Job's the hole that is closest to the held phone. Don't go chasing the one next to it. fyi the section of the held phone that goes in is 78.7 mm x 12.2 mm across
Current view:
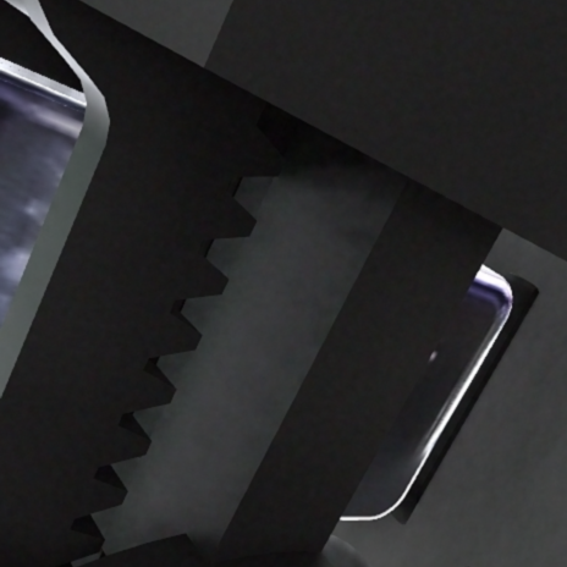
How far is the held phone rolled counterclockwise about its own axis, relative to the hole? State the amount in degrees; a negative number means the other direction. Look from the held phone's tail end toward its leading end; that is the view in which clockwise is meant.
-0.2

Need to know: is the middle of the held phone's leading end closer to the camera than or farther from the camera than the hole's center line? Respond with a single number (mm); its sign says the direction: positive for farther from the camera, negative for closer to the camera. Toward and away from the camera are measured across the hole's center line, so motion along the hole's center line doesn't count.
2.3

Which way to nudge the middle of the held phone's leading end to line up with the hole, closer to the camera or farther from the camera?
Closer

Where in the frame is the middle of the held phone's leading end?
[444, 399]

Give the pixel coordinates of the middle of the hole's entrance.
[454, 401]

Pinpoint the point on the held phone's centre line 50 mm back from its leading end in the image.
[312, 374]

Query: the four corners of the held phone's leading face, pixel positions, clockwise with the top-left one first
[489, 286], [517, 305], [400, 508], [378, 484]

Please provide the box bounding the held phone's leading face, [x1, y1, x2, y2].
[378, 286, 517, 508]

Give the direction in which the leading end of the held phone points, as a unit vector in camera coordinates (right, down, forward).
[0.68, 0.17, 0.71]

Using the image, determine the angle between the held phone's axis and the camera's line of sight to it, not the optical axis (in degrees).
39.3°

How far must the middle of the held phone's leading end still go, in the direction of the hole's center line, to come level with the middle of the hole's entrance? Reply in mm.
1.9 mm

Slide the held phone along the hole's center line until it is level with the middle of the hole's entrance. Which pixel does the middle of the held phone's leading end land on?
[448, 400]

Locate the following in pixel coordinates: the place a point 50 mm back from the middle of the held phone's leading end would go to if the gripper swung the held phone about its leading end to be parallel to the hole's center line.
[313, 374]
